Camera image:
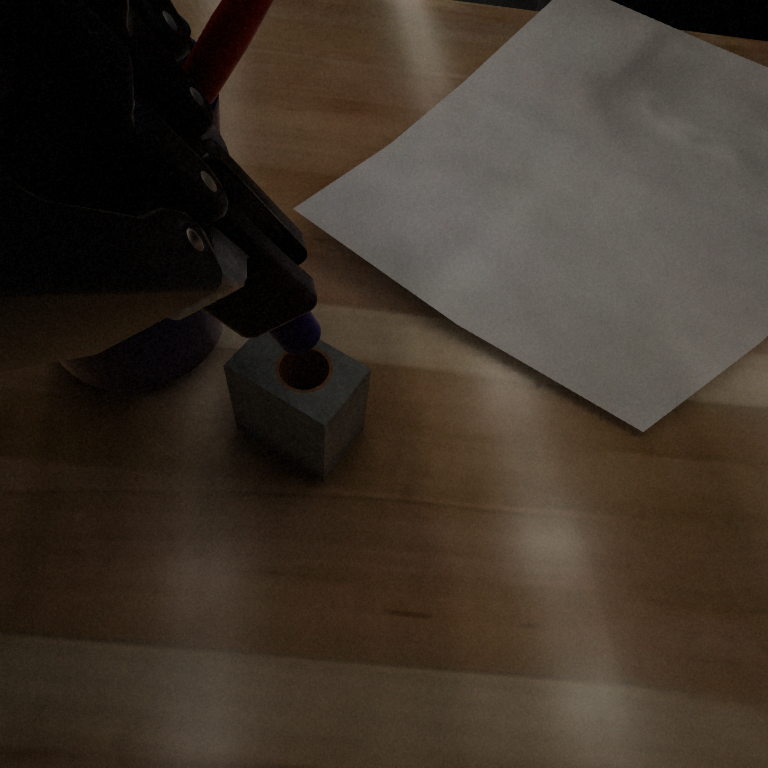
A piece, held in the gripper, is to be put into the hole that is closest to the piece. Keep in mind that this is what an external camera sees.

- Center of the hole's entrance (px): (304, 368)
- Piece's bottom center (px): (301, 336)
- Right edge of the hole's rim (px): (329, 367)
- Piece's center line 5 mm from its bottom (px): (293, 326)
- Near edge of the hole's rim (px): (304, 389)
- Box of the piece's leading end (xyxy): [280, 317, 322, 355]
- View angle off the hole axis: 34°
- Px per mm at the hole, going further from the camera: 2.8
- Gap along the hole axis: 16 mm
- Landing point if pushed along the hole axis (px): (302, 368)
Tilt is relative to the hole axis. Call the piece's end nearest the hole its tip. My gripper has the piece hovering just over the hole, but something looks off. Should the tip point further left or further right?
Further left.
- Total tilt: 22°
